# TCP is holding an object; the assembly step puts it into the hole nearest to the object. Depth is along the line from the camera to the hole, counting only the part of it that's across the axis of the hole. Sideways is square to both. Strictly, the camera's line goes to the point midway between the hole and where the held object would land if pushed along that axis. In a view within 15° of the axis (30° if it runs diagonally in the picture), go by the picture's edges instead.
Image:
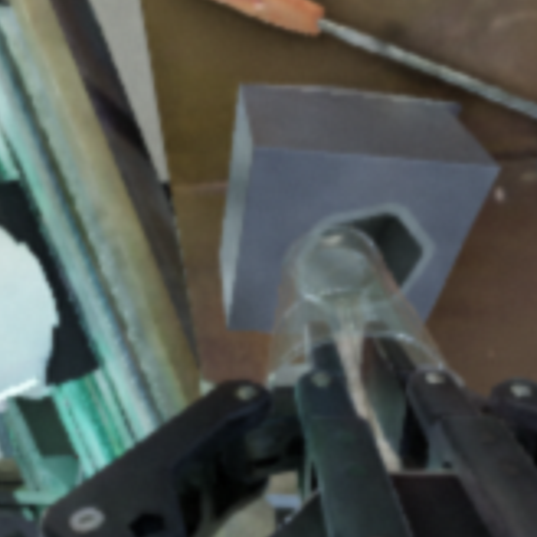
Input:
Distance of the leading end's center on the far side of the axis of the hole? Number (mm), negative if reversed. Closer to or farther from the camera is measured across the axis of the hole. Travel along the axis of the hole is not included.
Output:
-8

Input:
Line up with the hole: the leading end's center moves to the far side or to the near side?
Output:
Far side

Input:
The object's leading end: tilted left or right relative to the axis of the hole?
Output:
Right

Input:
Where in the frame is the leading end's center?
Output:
[330, 263]

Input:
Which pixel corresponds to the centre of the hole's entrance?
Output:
[362, 264]

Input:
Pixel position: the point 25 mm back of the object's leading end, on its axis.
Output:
[338, 309]

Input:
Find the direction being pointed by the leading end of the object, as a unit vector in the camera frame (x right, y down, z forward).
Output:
[-0.01, -0.70, 0.71]

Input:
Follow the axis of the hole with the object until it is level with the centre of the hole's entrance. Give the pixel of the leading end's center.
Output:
[329, 259]
